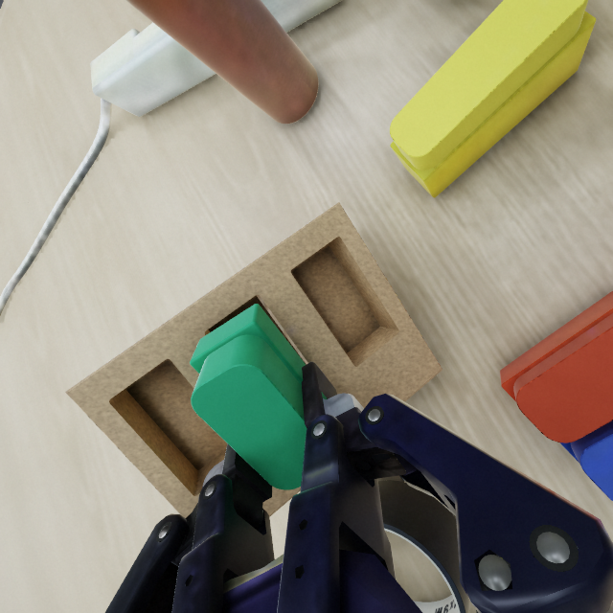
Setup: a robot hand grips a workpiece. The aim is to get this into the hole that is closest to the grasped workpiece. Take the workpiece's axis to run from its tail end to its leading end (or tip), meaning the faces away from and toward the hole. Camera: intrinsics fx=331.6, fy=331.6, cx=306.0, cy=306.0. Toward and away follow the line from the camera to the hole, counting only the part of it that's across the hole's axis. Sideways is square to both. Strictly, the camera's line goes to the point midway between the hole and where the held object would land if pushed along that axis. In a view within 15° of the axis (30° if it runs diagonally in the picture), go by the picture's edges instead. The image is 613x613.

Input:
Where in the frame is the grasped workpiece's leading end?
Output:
(269, 371)
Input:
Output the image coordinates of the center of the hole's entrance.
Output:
(268, 363)
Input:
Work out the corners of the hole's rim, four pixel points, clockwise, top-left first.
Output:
(203, 332), (258, 293), (327, 390), (279, 429)
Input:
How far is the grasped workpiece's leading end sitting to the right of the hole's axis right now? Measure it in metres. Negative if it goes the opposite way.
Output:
-0.0016
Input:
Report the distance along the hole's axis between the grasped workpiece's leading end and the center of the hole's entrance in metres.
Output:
0.0150 m
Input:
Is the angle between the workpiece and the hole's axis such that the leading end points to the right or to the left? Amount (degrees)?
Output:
right, 17 degrees
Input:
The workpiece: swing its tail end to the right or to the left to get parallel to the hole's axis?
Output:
right
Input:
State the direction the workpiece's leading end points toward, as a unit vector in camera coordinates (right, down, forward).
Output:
[-0.08, -0.40, 0.91]
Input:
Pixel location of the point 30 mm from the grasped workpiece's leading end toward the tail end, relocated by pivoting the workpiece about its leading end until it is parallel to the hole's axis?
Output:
(281, 392)
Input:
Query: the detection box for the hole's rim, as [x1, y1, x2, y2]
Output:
[203, 293, 327, 429]
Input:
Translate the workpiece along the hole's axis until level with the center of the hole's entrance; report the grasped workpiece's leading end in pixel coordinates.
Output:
(265, 363)
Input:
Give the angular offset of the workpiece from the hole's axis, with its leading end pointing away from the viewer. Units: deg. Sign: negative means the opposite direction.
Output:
-13
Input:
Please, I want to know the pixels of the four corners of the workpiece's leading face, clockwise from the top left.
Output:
(197, 340), (257, 302), (333, 399), (280, 429)
